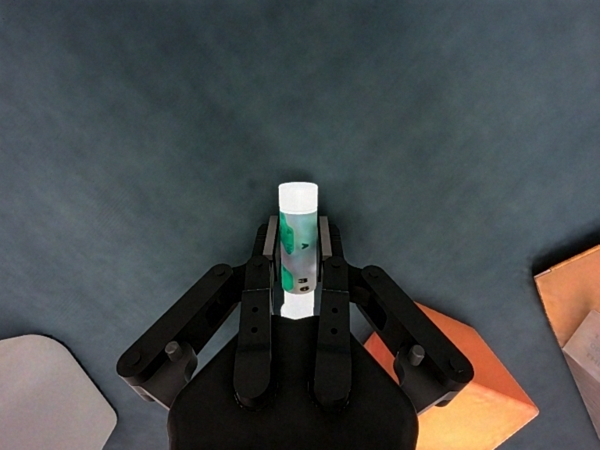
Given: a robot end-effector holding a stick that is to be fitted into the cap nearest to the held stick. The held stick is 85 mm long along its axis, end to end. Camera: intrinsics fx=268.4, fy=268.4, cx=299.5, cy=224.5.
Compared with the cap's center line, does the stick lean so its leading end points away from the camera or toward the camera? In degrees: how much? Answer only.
toward, 3.7 deg
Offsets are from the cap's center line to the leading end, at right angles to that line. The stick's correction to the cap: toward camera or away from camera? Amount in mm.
Away from camera, 4.8 mm.
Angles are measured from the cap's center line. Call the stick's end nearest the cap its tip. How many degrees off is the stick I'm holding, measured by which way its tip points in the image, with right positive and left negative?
-1.6°
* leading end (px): [299, 306]
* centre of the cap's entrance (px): [297, 309]
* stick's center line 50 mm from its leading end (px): [298, 239]
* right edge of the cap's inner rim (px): [311, 308]
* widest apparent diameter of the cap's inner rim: 28 px
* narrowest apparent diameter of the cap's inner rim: 19 px
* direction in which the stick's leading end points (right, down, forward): [0.01, 0.95, 0.31]
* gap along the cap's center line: 6.5 mm
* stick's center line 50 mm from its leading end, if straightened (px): [296, 241]
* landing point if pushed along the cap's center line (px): [299, 313]
